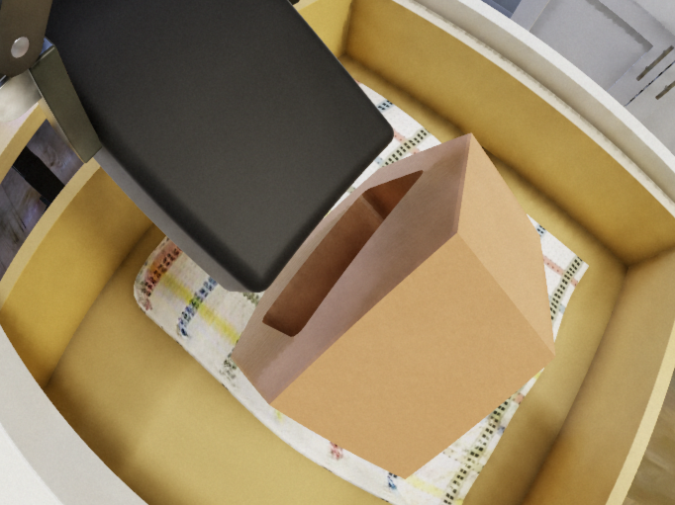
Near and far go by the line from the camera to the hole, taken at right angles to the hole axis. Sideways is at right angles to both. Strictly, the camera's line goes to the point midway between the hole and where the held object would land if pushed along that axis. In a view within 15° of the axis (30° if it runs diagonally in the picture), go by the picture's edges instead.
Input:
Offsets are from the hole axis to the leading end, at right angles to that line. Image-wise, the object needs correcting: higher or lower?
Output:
Lower
